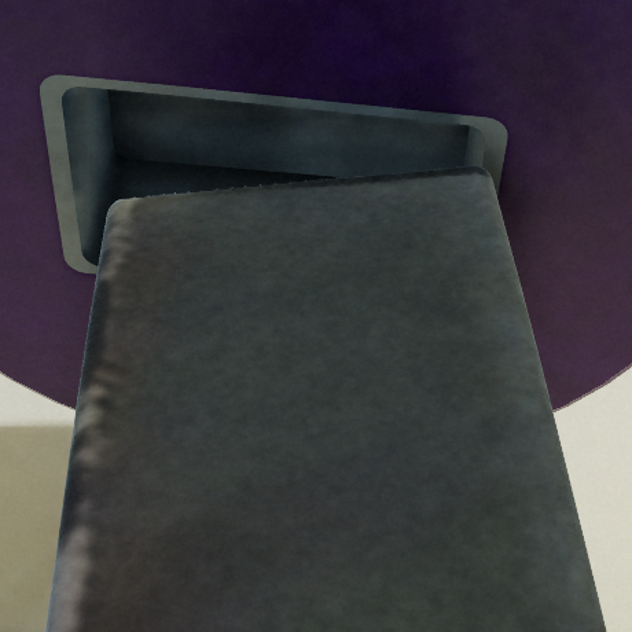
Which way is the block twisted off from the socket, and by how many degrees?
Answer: Counterclockwise, 9°

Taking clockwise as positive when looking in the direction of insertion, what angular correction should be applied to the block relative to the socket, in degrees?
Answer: 9°

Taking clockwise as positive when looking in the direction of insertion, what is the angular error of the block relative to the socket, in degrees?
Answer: -9°

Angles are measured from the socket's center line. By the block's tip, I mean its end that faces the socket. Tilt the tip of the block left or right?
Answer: Right

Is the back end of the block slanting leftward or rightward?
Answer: It slants rightward.

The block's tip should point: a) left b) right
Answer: b

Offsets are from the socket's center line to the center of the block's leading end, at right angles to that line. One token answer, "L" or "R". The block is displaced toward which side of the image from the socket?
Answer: R

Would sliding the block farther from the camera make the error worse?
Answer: Yes

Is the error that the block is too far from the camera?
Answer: Yes

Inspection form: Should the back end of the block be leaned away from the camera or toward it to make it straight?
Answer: The back end should be leaned 7° away from the camera.

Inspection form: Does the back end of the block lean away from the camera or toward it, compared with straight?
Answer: The back end leans 7° toward the camera.
